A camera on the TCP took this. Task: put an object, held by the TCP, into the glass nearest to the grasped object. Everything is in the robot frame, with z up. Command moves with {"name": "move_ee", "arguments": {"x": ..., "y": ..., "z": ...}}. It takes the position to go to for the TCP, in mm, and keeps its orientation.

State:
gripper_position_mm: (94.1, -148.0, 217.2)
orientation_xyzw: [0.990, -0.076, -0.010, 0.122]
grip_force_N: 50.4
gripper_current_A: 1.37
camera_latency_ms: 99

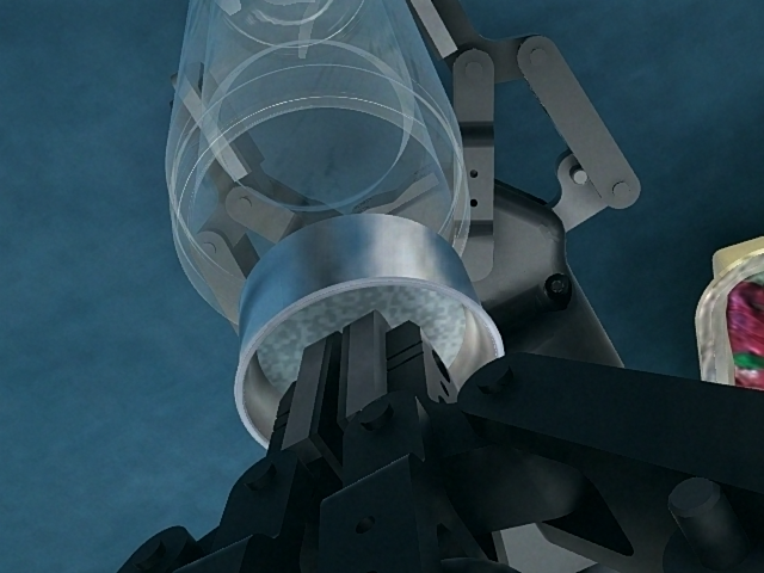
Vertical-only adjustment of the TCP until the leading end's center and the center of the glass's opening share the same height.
{"name": "move_ee", "arguments": {"x": 94.1, "y": -148.0, "z": 205.9}}
